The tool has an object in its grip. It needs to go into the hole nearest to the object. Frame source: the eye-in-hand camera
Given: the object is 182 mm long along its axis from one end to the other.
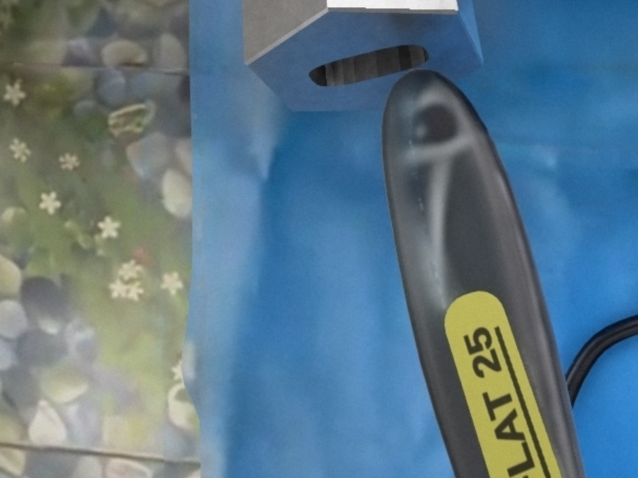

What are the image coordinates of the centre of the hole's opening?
[368, 66]
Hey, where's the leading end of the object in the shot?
[414, 71]
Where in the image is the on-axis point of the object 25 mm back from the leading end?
[450, 208]
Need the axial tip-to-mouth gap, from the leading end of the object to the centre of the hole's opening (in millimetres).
3.5 mm
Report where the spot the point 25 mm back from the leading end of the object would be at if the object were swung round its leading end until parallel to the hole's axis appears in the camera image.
[434, 212]
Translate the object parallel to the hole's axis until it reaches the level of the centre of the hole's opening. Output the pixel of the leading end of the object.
[411, 54]
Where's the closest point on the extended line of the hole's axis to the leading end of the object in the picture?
[370, 83]
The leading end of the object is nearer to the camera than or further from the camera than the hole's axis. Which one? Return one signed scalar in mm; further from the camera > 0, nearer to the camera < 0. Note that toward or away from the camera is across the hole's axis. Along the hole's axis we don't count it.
-2.5
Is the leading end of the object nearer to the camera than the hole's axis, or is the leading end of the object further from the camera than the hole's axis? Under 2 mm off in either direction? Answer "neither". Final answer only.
Nearer
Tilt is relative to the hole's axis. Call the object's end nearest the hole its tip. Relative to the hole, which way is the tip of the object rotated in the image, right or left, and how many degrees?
Left, 6 degrees
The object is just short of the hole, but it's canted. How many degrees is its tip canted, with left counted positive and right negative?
+6°
